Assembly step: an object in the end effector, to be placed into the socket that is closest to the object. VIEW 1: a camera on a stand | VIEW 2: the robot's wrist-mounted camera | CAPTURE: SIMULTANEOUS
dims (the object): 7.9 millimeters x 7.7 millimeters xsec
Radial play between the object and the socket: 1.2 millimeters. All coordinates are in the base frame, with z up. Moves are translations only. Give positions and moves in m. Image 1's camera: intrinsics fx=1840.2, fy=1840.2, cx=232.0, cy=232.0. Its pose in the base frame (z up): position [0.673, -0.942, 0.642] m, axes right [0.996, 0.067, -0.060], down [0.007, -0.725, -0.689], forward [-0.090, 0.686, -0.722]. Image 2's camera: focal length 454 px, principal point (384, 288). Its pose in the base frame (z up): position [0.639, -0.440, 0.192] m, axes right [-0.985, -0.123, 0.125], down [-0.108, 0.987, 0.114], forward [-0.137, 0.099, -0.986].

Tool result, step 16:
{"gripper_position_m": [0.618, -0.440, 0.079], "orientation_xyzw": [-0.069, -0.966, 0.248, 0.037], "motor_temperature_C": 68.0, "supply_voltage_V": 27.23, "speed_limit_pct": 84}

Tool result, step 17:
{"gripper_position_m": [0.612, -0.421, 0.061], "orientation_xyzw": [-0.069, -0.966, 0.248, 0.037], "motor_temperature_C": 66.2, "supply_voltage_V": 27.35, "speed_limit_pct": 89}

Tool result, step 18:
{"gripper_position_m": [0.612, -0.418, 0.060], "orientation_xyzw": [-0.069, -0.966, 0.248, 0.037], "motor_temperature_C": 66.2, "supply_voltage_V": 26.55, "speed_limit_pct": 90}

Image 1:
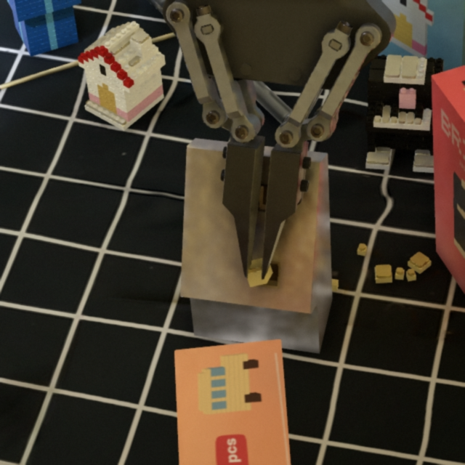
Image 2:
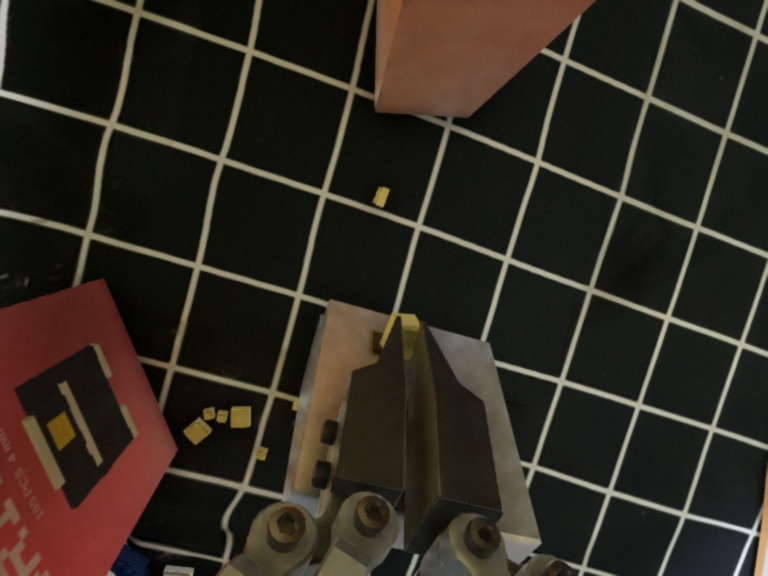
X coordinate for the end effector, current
0.612
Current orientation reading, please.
[-0.069, -0.966, 0.248, 0.037]
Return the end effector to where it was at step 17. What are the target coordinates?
[0.612, -0.421, 0.061]
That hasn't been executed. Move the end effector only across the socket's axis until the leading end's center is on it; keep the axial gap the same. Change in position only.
[0.002, -0.002, -0.003]
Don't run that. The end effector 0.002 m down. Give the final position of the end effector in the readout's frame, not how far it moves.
[0.612, -0.418, 0.058]
